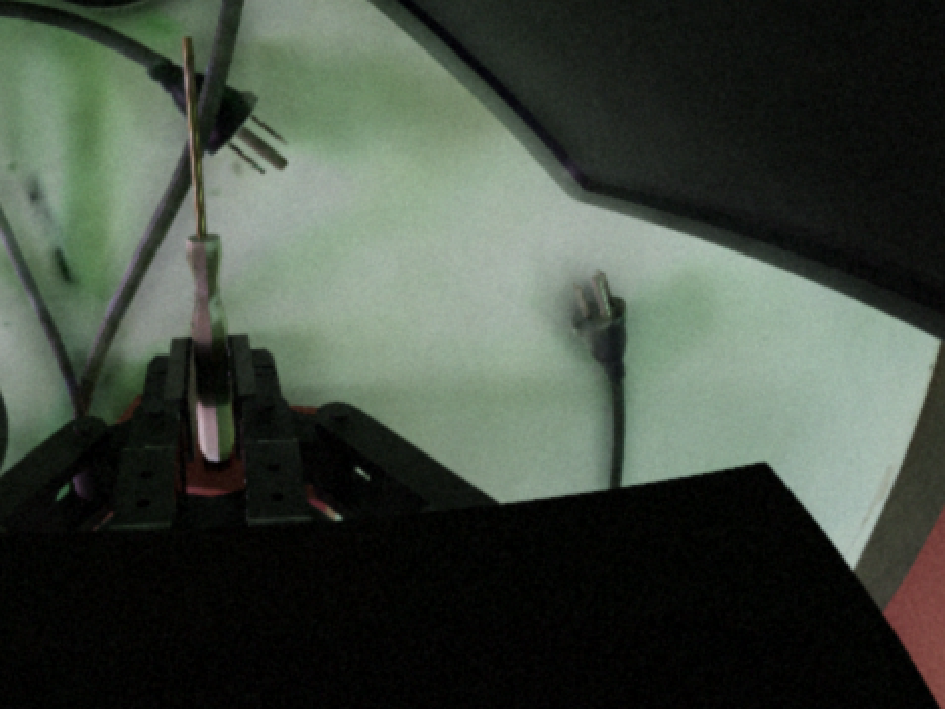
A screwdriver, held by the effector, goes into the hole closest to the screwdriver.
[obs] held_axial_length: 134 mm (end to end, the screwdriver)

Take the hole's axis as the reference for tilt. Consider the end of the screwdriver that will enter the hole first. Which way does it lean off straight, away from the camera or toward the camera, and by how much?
Away from the camera, 2°

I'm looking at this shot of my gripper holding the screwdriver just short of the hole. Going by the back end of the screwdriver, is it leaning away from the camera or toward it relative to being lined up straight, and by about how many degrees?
Toward the camera, 2°
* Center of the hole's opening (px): [217, 460]
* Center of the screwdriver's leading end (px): [217, 452]
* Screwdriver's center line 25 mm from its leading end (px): [212, 389]
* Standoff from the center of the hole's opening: 0.31 cm
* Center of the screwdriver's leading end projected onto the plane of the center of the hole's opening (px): [218, 459]
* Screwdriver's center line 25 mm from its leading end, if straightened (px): [212, 388]
